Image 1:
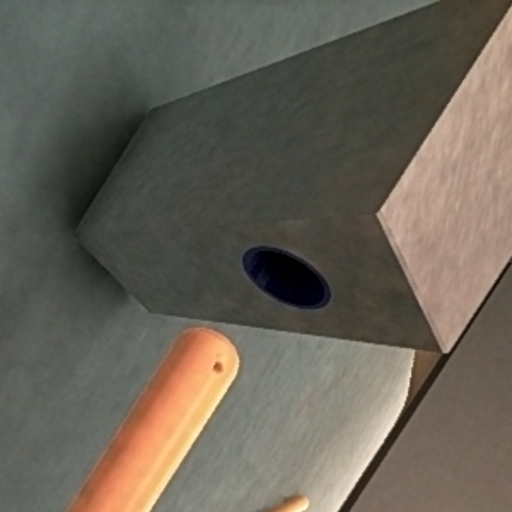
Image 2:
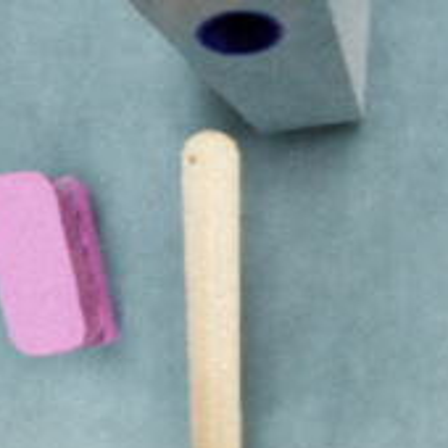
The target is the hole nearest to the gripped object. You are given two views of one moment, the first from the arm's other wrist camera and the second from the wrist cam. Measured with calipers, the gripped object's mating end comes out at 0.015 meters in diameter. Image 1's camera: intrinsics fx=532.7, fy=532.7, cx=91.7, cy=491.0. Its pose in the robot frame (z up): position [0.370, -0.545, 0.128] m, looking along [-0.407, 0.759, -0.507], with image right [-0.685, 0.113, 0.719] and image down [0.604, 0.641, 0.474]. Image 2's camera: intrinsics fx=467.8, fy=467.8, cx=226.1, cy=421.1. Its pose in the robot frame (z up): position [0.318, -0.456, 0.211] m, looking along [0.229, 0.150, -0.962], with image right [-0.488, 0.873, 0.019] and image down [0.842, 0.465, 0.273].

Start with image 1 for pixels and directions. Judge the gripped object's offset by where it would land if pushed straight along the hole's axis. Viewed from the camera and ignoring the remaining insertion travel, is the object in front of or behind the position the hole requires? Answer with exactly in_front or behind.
in_front

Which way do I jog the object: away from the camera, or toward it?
away

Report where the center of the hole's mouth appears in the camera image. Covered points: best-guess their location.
(285, 279)

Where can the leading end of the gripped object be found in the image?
(218, 337)

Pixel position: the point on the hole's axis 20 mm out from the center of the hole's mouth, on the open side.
(236, 355)

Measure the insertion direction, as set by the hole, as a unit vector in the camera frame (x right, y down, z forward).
[0.54, -0.84, -0.03]

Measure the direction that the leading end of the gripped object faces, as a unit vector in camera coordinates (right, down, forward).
[0.53, -0.84, -0.02]

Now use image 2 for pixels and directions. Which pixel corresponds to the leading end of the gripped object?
(210, 133)

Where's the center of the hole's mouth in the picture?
(239, 34)

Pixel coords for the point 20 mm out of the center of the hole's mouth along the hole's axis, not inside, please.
(240, 128)

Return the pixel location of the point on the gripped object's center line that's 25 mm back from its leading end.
(211, 236)

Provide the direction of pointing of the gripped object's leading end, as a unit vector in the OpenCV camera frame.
[-0.01, -0.96, -0.27]

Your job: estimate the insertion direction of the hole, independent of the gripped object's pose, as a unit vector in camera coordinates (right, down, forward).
[-0.01, -0.96, -0.27]

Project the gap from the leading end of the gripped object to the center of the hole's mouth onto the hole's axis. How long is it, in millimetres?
20.6 mm

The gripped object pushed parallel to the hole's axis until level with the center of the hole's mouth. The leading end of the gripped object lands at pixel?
(208, 39)

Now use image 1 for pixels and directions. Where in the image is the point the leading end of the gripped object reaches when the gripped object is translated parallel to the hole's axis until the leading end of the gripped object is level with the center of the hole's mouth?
(270, 255)
